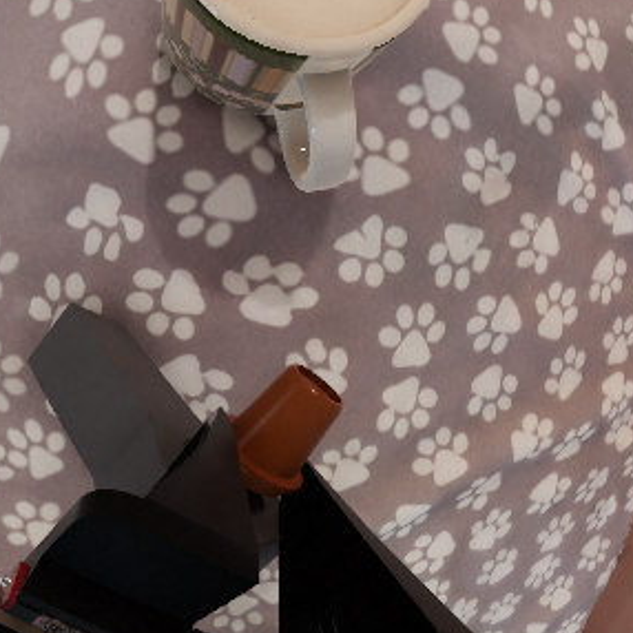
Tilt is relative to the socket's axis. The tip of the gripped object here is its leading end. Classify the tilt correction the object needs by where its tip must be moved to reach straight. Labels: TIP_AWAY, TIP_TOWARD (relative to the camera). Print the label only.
TIP_TOWARD

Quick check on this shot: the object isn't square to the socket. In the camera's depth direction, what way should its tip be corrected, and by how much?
Toward the camera, 5.6°

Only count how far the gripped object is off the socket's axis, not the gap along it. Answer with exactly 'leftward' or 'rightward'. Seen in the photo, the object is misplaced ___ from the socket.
rightward

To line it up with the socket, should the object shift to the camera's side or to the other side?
the other side

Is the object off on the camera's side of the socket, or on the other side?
the camera's side

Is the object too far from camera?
No
